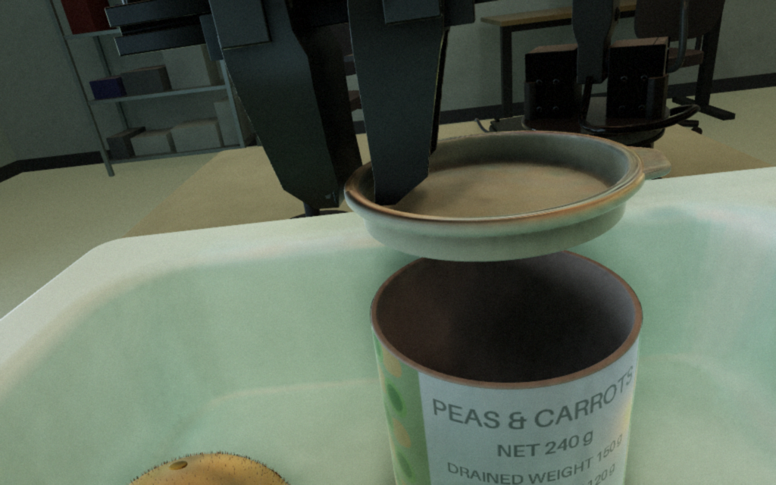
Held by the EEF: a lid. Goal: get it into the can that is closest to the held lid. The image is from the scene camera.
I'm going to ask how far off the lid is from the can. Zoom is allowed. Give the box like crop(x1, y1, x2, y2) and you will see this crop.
crop(330, 65, 750, 485)
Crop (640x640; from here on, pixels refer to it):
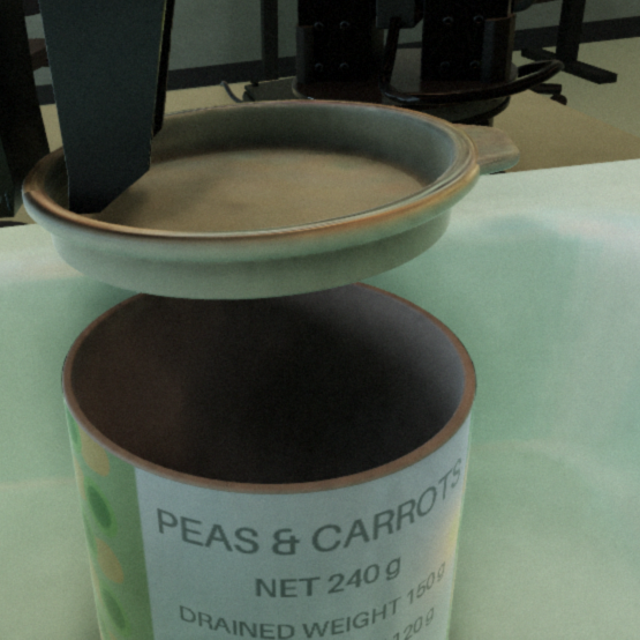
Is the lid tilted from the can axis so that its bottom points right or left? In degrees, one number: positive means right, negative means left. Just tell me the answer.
1
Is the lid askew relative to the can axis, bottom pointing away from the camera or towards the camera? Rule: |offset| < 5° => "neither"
neither
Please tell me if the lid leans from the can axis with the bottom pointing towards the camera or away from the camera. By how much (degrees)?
towards, 1°
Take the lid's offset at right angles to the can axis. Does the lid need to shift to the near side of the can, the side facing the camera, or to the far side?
near
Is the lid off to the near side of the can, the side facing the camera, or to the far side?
far
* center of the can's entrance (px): x=257, y=355
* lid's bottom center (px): x=240, y=212
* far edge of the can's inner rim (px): x=253, y=272
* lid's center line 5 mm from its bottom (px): x=239, y=181
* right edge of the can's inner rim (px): x=459, y=353
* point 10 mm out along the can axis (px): x=255, y=299
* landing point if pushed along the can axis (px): x=245, y=338
